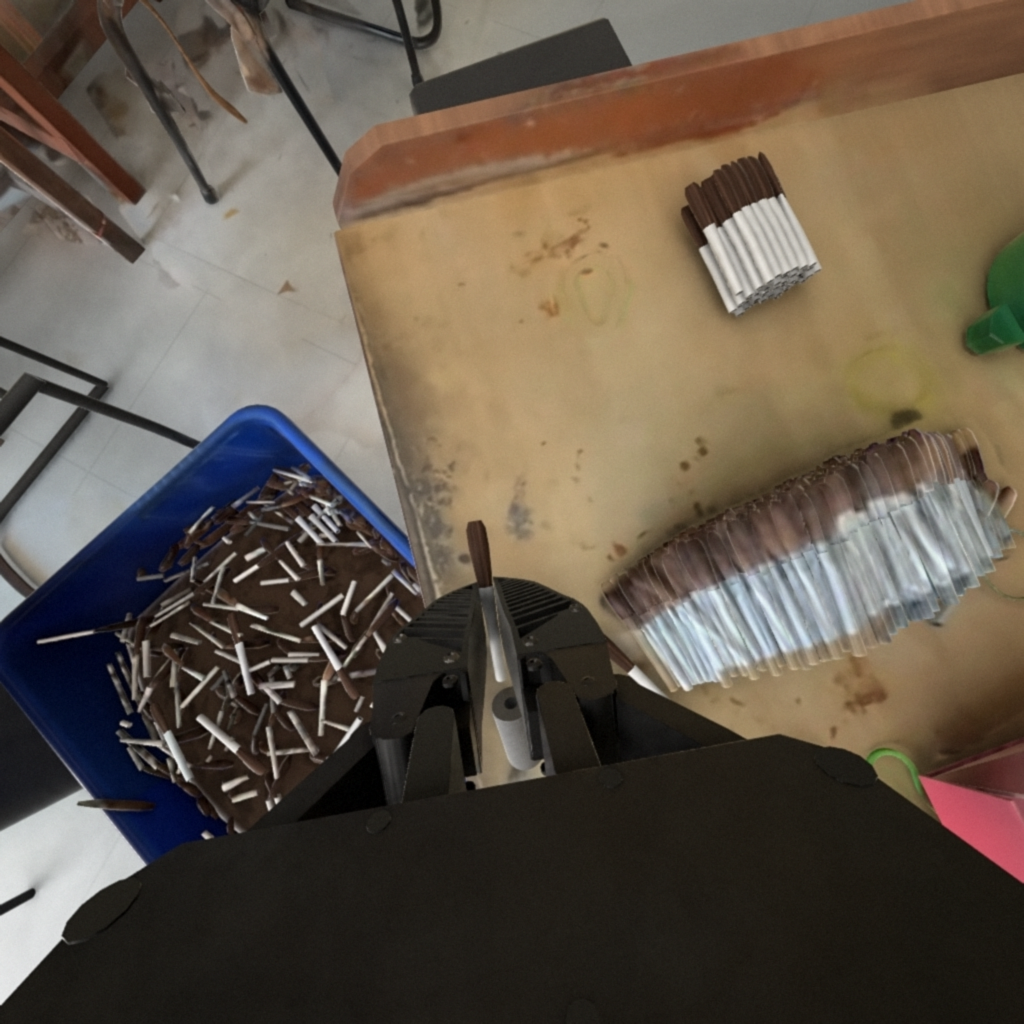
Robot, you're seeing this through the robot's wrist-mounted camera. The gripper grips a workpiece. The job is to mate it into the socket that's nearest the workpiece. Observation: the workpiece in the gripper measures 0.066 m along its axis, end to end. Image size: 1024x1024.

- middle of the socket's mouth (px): [511, 703]
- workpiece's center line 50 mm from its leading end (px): [481, 561]
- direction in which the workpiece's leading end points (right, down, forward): [0.15, 0.97, 0.20]
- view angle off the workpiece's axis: 56 degrees
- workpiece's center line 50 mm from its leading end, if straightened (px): [470, 578]
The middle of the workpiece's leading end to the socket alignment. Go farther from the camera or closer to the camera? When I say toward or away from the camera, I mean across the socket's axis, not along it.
closer
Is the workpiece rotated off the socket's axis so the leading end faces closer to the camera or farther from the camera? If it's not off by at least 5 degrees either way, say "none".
closer
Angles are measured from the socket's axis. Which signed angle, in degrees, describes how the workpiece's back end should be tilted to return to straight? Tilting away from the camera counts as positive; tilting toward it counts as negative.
-13°
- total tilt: 14 degrees
